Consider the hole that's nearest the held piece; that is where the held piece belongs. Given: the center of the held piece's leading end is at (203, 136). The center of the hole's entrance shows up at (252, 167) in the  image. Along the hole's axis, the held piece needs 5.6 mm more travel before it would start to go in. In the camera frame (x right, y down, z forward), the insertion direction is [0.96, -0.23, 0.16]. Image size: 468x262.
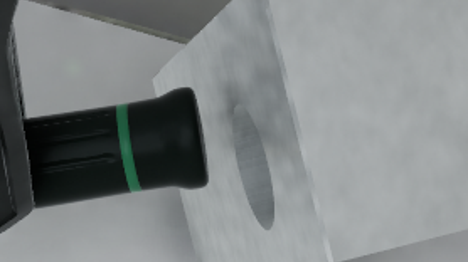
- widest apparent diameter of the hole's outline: 129 px
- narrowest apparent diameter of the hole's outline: 30 px
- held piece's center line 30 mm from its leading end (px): (39, 162)
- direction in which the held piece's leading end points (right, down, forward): [0.99, -0.15, -0.07]
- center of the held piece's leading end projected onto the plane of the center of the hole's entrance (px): (233, 129)

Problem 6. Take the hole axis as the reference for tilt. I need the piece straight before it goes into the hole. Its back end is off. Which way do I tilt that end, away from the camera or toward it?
Toward the camera.

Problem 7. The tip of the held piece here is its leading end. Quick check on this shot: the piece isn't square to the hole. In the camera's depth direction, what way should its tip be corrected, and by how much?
Away from the camera, 13°

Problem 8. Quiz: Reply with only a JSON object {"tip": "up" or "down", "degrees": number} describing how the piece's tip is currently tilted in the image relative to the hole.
{"tip": "down", "degrees": 4}

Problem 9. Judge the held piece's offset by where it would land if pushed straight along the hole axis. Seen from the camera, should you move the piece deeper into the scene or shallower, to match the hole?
Shallower

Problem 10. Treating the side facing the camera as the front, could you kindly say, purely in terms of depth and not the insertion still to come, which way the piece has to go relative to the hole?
Toward the front
